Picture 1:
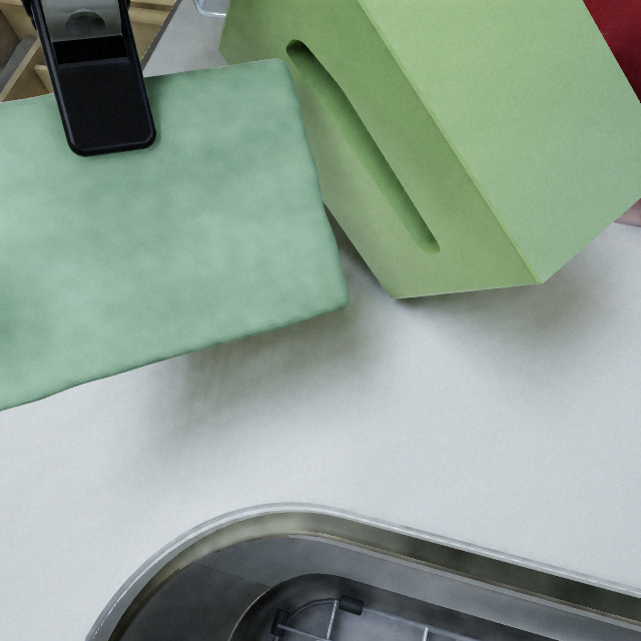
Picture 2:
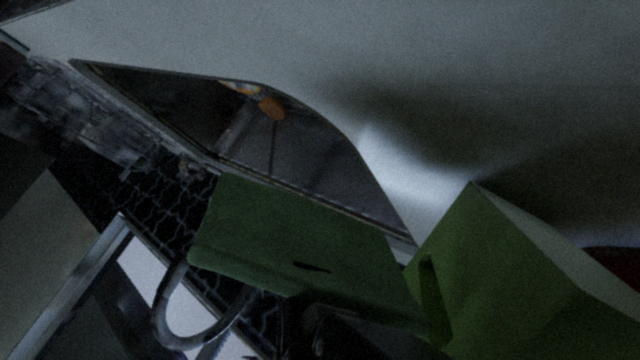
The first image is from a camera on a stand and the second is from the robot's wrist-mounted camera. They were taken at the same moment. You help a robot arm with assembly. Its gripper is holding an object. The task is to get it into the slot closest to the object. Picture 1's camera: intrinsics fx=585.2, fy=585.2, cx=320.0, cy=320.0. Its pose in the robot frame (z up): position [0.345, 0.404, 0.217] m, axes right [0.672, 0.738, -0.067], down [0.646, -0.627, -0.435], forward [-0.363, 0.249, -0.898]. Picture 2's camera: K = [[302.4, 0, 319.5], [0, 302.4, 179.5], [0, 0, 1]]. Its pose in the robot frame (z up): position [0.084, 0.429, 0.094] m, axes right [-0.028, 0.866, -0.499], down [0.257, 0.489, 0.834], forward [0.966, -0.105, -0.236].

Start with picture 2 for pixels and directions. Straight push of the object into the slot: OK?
Not yet. Swing the object's tail end 10° up in the image and 18° away from the camera, pivoting on its leading end. Then push it straight in.
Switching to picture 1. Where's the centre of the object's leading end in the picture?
[319, 181]
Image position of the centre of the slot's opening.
[366, 148]
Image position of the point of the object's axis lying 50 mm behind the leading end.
[153, 219]
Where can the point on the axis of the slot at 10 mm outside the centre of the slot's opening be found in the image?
[341, 166]
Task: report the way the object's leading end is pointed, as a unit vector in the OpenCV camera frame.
[0.91, -0.28, 0.30]
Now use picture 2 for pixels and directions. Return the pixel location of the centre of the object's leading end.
[398, 275]
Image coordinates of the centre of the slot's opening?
[429, 294]
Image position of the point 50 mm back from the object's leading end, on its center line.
[315, 247]
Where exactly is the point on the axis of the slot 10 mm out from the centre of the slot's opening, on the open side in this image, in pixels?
[412, 284]
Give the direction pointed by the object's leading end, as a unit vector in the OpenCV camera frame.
[0.89, 0.36, 0.26]
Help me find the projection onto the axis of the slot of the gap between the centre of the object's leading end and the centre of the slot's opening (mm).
19 mm
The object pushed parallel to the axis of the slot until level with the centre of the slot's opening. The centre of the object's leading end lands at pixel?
[429, 294]
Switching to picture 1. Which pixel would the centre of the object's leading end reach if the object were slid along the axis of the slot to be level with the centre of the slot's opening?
[365, 148]
